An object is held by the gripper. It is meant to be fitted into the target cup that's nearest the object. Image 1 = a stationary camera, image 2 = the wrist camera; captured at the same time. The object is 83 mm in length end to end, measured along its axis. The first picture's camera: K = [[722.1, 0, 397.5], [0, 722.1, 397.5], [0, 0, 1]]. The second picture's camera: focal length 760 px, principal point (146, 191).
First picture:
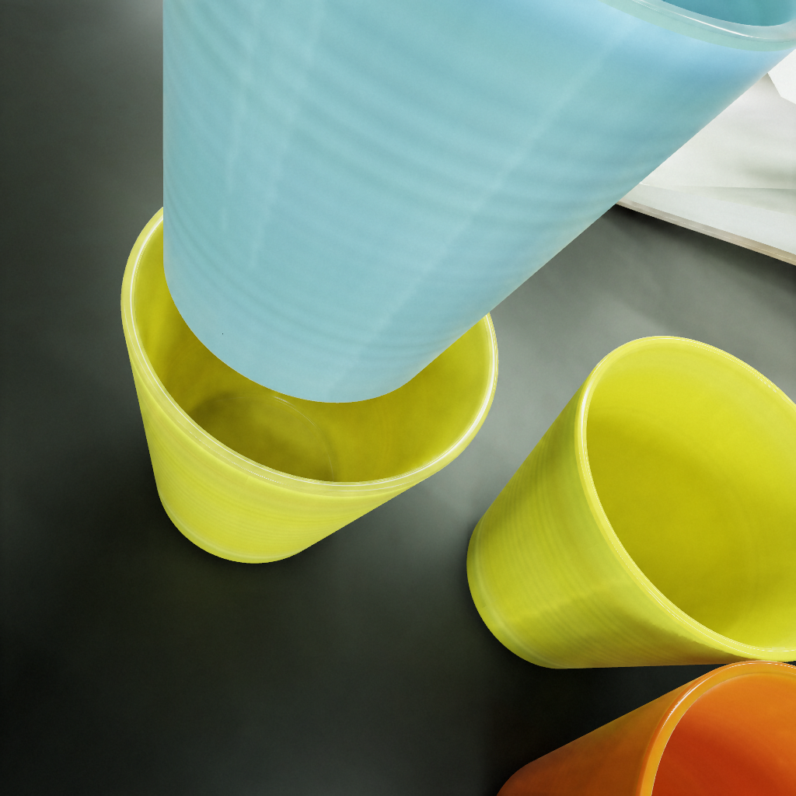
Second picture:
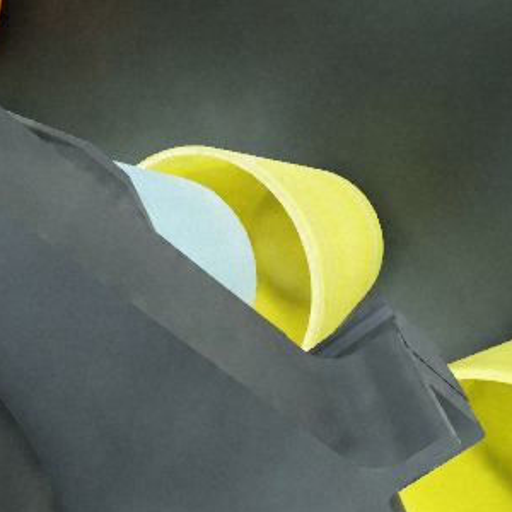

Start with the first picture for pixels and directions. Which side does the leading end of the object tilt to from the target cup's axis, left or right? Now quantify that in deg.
left, 2°

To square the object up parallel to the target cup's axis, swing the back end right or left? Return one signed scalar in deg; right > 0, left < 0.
-2

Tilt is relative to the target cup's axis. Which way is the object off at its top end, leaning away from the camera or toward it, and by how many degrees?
Away from the camera, 4°

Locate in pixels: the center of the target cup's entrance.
(326, 312)

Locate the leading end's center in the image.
(308, 285)

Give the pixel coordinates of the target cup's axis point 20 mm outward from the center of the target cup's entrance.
(356, 249)

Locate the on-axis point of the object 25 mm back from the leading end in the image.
(353, 191)

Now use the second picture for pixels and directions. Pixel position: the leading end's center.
(171, 271)

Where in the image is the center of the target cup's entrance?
(194, 280)

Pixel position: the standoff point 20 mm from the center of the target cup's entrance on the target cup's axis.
(154, 293)

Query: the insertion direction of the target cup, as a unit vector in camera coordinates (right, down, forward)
[0.59, -0.08, 0.80]

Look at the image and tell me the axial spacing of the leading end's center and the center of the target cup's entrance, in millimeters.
5.3 mm

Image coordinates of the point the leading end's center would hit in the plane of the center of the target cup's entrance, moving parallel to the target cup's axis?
(181, 268)

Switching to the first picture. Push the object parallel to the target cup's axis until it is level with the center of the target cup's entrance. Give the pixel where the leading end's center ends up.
(301, 301)
